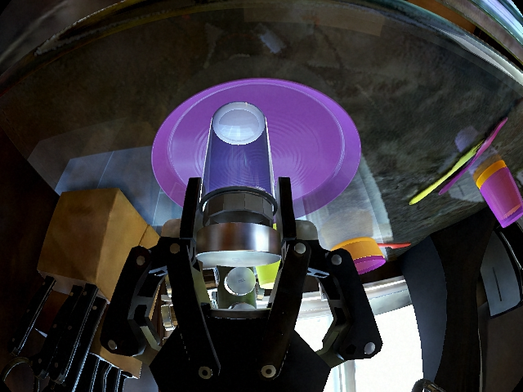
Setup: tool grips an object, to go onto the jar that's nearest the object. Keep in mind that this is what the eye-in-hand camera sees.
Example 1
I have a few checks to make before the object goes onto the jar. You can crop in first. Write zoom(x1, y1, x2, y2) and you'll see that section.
zoom(180, 170, 300, 290)
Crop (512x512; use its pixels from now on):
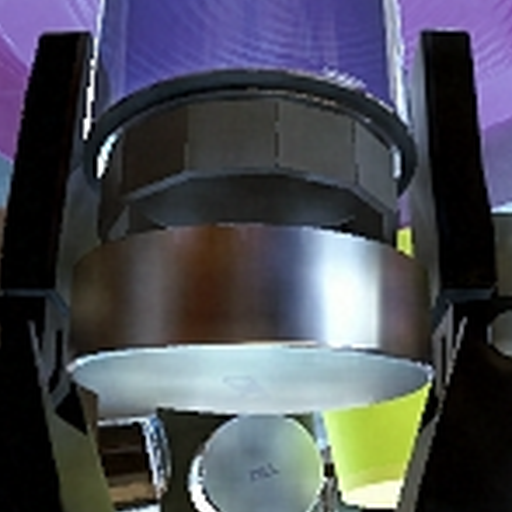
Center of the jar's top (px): (250, 244)
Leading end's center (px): (250, 285)
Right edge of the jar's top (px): (400, 241)
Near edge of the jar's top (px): (249, 165)
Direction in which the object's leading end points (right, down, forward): [-0.03, -0.89, 0.46]
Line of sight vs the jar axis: 63.6°
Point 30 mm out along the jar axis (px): (255, 485)
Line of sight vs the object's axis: 73.1°
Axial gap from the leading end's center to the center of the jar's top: 0.0049 m
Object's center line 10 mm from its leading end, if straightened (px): (252, 363)
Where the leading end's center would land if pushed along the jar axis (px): (250, 249)
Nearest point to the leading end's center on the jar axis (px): (250, 280)
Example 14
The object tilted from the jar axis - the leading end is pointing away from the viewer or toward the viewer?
Toward
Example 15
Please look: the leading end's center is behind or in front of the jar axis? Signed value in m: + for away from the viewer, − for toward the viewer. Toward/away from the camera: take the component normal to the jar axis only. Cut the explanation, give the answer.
0.0016
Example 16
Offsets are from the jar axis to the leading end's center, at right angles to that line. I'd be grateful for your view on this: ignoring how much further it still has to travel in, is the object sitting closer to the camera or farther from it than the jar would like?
farther
